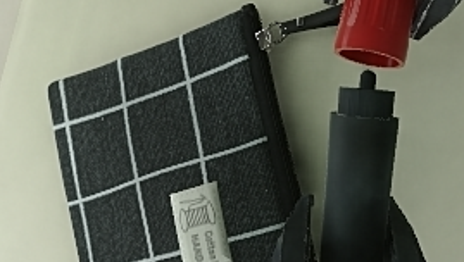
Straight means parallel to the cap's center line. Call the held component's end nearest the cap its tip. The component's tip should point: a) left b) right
b

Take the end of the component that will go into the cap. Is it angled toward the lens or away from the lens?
Toward the lens
